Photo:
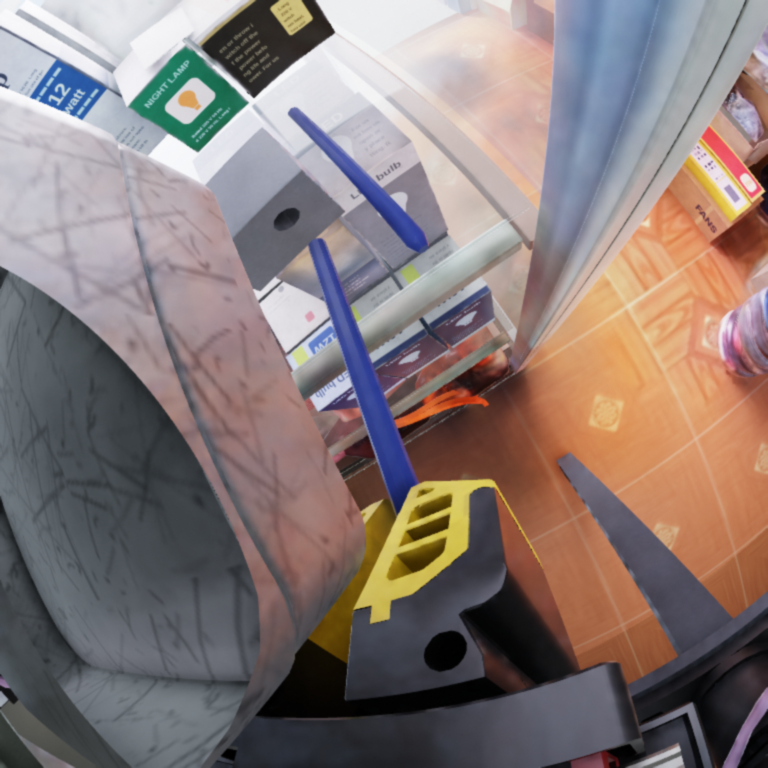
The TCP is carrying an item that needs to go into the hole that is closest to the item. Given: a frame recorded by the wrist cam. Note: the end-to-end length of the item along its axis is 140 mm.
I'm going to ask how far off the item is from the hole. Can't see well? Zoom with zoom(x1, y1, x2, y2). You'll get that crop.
zoom(260, 180, 380, 300)
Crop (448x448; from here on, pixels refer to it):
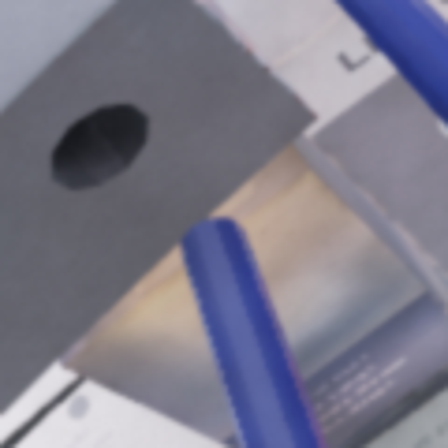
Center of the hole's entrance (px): [99, 147]
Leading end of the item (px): [212, 241]
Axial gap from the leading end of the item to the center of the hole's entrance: 21.7 mm
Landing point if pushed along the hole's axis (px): [127, 131]
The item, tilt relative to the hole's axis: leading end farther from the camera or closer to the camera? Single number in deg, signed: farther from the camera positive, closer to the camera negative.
13
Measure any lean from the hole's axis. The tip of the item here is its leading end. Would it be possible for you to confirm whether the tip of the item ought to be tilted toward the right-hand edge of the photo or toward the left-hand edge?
It ought to be tilted toward the left-hand edge.
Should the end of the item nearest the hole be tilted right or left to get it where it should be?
left
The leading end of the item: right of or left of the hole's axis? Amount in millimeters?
Right, 3.9 mm
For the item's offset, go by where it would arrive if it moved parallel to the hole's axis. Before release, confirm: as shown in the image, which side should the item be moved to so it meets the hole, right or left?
Left
